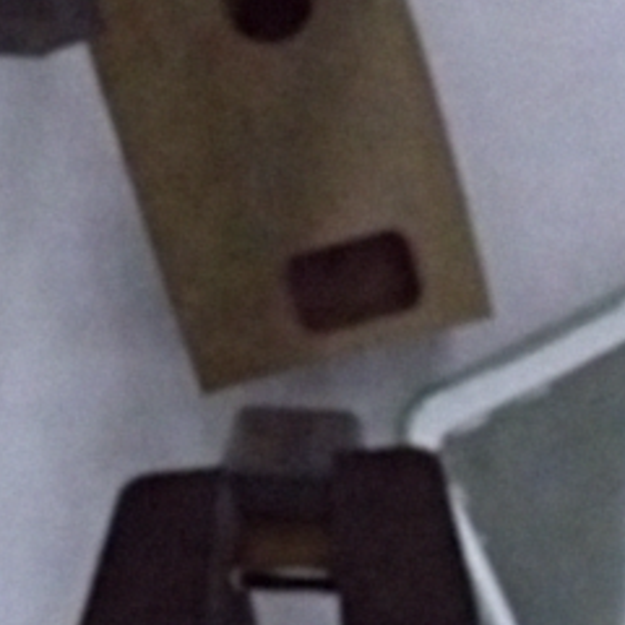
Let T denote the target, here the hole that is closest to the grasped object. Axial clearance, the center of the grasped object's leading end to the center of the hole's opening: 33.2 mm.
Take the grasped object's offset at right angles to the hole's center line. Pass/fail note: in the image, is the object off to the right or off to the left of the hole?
Off to the left
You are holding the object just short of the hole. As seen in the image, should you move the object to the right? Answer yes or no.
Yes
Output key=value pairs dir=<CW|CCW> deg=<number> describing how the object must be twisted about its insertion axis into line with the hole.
dir=CCW deg=19
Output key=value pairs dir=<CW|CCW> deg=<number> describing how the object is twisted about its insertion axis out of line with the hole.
dir=CW deg=19
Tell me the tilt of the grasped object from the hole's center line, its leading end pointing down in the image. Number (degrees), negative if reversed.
-1
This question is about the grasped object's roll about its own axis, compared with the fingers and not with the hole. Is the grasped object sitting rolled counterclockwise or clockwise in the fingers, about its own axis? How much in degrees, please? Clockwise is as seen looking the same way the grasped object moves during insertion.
clockwise, 10°
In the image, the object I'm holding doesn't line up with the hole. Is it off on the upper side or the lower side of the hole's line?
lower
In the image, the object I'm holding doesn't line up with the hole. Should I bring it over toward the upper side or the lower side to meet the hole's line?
upper
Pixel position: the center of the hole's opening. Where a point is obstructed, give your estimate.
(354, 282)
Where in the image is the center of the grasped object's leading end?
(297, 441)
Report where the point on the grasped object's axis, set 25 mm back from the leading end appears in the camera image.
(287, 575)
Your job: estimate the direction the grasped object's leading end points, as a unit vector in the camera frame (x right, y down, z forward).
[0.07, -0.35, 0.94]
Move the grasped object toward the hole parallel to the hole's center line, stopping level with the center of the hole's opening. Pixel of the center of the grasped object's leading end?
(304, 354)
